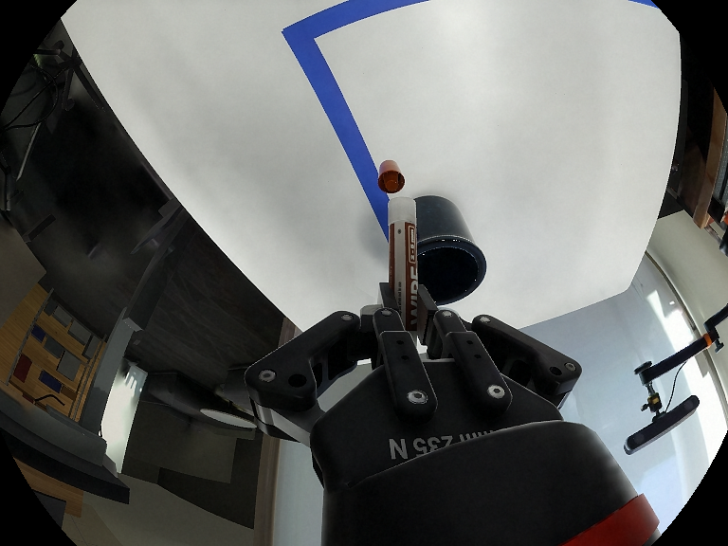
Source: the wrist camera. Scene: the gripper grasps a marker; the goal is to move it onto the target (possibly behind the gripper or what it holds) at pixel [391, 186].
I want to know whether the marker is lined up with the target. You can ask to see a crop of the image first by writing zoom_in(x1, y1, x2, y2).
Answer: zoom_in(330, 140, 430, 240)
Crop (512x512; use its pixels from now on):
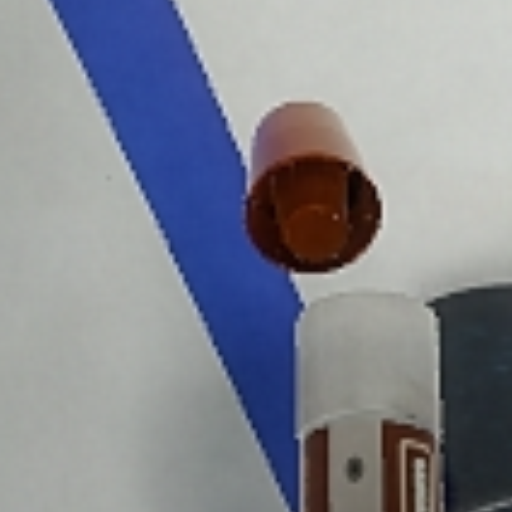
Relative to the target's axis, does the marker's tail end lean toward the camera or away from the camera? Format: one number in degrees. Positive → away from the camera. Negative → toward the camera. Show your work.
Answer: If it were straight, the marker would be seen about 32° from end-on
It's seen about 64° from end-on
Its tail end leans 64 - 32 = 32° away from the camera, so its leading end points toward the camera
Answer: 32
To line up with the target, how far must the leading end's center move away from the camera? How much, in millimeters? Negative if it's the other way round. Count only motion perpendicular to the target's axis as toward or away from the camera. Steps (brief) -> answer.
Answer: Leading end at [366, 320], target at [315, 235]
Gap along the axis ≈ 11.3 mm
Pushed straight on, it lands at [358, 276]
Its miss has a component of 47.2 px away from the camera
Scale that way ≈ 6.53 px/mm
Offset = 47.2 / 6.53 = 7.2 mm
Answer: -7.2
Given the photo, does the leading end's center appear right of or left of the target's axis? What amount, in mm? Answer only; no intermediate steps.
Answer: Right, 4.6 mm
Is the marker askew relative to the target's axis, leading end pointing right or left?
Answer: Right
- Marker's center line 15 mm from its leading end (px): [369, 430]
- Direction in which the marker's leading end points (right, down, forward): [0.02, -0.98, 0.19]
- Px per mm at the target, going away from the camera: 6.6
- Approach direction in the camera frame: [0.01, -0.73, 0.69]
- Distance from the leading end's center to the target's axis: 8.6 mm
